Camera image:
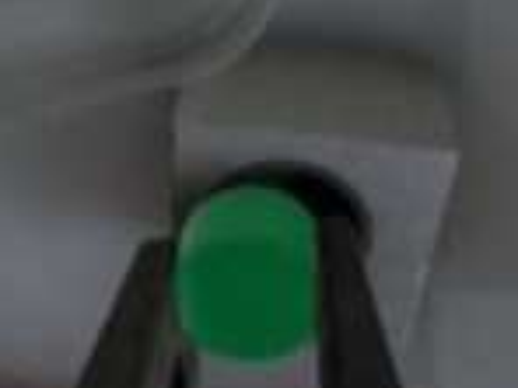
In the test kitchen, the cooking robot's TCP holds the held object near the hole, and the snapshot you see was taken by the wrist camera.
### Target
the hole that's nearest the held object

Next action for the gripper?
Swing the held object's rear end 7° to the far side, pivoting on its leading end. Shift the held object 5 mm right. Then guide it straight in.
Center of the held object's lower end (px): (252, 251)
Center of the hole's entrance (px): (284, 236)
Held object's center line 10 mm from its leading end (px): (248, 293)
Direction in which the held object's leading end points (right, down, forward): [0.09, -0.59, 0.81]
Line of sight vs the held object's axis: 35°
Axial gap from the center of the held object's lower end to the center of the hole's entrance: 4 mm
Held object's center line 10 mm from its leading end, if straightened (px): (247, 300)
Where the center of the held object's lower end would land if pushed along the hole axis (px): (253, 234)
